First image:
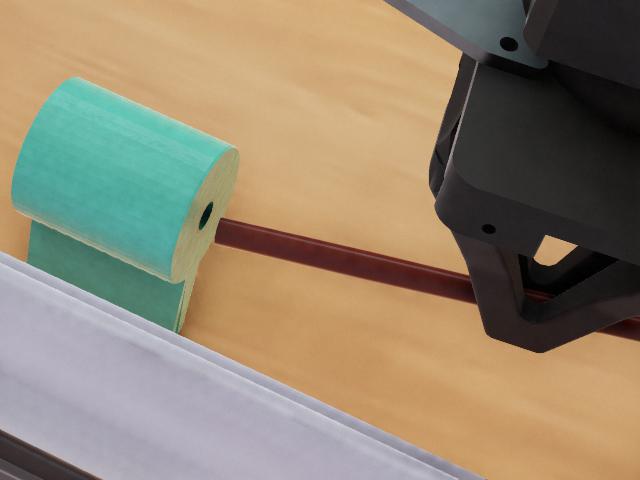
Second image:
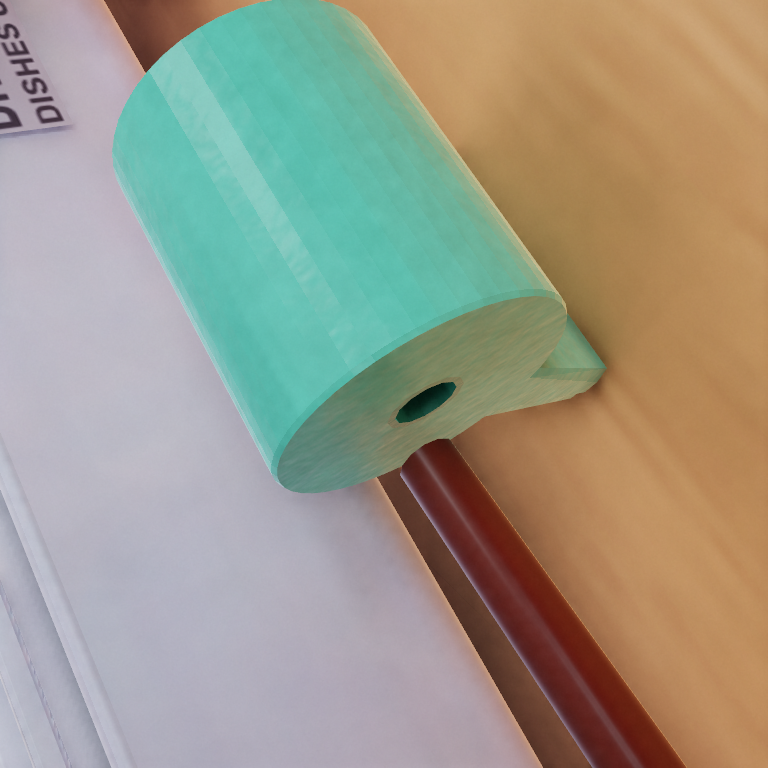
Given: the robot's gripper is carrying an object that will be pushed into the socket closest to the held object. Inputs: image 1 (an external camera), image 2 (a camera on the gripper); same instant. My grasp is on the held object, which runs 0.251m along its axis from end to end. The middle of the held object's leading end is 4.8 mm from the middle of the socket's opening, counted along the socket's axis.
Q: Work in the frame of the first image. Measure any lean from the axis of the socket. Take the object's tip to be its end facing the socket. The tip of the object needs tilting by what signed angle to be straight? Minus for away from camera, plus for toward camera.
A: -2°
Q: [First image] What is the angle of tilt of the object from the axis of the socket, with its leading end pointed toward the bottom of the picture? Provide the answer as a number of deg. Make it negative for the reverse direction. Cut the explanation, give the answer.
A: 11
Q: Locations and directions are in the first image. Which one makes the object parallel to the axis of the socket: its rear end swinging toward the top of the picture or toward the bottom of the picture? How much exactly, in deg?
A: Down, 11°
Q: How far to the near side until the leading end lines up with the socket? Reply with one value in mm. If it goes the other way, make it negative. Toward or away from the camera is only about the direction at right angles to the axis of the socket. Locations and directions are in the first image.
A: -2.8
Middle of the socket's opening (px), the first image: (205, 215)
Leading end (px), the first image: (218, 230)
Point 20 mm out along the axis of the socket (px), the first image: (282, 250)
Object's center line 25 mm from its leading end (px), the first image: (322, 255)
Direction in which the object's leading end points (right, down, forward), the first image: [-0.97, -0.22, 0.12]
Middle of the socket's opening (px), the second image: (425, 402)
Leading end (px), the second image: (426, 459)
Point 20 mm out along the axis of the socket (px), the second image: (528, 568)
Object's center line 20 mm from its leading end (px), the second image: (536, 617)
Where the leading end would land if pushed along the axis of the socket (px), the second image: (404, 421)
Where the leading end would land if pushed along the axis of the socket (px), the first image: (199, 222)
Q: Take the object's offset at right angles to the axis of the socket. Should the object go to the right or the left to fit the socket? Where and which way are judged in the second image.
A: It should go to the right.
